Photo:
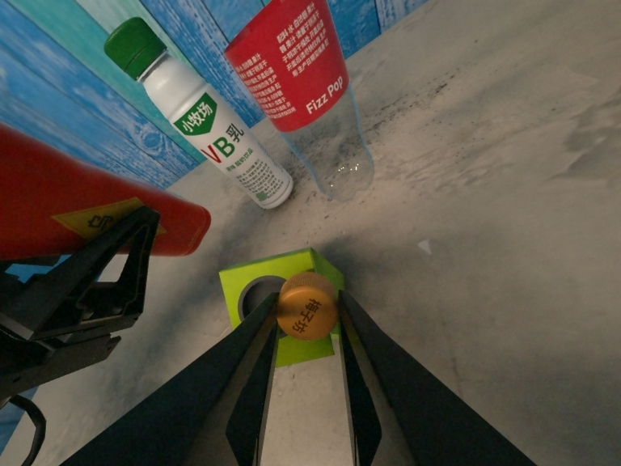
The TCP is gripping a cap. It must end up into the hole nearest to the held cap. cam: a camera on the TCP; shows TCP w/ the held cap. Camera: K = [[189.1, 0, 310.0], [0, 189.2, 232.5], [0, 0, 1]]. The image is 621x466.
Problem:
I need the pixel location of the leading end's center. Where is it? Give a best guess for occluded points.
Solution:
(308, 297)
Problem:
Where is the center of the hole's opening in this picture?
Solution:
(270, 307)
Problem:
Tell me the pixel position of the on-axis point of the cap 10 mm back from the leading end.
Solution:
(307, 309)
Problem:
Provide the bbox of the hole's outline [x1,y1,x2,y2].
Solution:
[242, 279, 298, 335]
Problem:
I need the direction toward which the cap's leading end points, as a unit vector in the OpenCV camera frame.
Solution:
[0.02, -0.25, 0.97]
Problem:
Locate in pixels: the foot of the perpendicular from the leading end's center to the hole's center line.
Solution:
(267, 313)
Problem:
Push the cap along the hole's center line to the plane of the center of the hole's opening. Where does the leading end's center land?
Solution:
(308, 292)
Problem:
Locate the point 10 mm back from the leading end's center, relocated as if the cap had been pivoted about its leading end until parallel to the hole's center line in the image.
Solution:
(307, 304)
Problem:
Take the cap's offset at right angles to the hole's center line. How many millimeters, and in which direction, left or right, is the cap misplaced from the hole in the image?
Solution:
18.3 mm, right
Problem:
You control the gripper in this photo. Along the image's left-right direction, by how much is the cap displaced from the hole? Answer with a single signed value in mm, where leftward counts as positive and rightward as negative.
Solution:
-18.3 mm
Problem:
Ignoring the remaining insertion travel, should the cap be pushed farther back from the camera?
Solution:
Yes.
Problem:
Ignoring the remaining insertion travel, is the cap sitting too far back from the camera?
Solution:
No.
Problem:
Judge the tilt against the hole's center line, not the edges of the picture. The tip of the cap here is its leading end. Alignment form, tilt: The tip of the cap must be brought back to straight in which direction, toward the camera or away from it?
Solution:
The tip must be brought back 13° away from the camera.
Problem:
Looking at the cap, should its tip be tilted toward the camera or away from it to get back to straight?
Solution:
away
